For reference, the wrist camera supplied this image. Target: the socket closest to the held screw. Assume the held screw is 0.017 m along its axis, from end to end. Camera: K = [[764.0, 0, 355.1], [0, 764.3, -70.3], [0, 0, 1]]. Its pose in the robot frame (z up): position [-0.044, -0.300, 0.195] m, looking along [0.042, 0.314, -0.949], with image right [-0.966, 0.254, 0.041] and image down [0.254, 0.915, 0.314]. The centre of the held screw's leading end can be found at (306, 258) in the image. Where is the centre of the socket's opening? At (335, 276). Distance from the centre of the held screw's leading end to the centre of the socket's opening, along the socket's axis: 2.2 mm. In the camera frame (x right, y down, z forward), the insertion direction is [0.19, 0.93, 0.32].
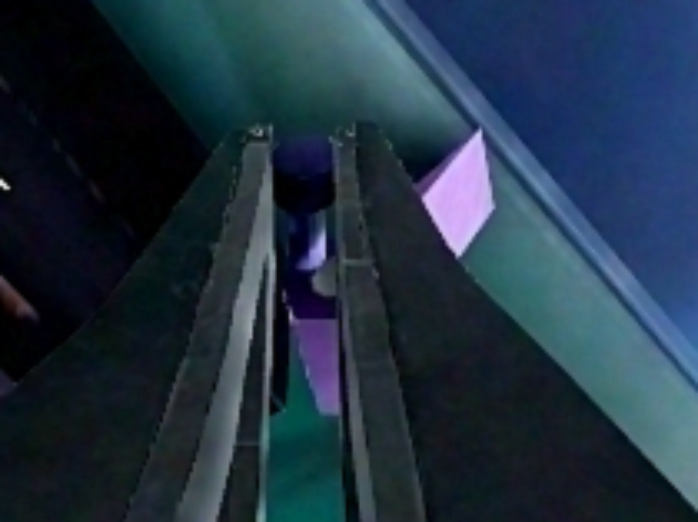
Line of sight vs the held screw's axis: 45 deg
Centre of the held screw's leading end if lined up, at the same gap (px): (332, 263)
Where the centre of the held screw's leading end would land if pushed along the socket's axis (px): (310, 271)
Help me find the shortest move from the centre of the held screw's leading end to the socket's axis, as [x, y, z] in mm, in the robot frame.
[-3.4, 0.2, 1.7]
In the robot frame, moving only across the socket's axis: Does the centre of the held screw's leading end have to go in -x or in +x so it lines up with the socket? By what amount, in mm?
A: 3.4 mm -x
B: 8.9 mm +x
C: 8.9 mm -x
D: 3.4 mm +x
A
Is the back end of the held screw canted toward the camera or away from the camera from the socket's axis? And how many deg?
Toward, 6 deg
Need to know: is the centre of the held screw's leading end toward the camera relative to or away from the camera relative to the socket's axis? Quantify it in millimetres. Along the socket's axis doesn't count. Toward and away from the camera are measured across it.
Away, 2.3 mm
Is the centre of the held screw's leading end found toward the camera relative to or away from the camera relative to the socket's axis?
Away
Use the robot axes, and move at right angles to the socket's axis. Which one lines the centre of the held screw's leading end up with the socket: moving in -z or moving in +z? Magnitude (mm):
+z, 1.7 mm
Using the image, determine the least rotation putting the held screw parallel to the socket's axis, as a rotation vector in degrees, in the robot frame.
[4, 0, 11]
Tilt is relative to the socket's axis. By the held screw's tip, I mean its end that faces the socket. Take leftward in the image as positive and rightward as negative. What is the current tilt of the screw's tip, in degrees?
10°
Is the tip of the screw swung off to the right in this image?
No.
